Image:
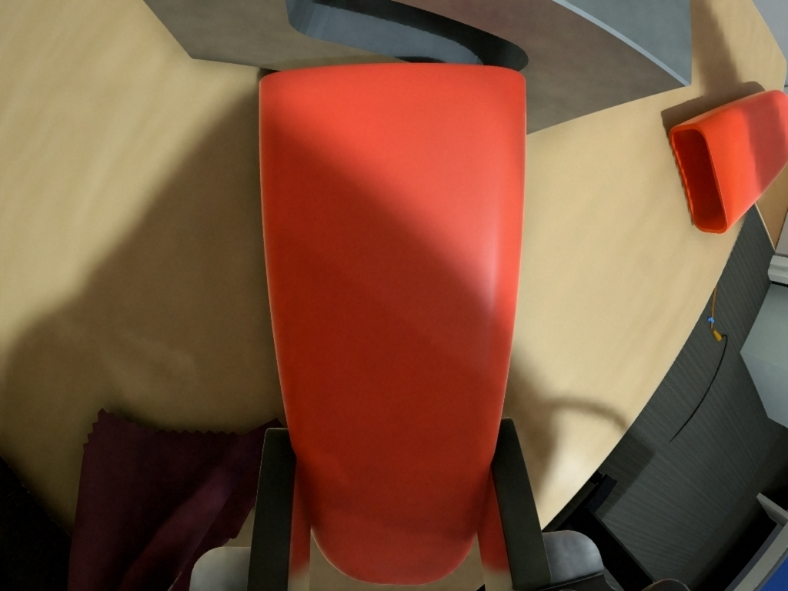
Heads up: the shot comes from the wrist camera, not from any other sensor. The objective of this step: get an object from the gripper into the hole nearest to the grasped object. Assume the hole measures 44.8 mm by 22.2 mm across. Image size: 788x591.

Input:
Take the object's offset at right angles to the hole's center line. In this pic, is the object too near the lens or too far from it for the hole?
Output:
Too near

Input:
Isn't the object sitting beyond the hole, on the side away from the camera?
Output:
No

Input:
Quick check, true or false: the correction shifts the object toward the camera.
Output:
False

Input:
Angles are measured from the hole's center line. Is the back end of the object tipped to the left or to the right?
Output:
right

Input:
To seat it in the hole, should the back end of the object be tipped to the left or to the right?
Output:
left

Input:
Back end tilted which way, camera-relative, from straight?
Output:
Away from the camera.

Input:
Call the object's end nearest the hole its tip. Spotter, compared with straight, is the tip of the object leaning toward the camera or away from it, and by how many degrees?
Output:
Toward the camera, 6°

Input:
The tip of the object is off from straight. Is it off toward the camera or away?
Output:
toward
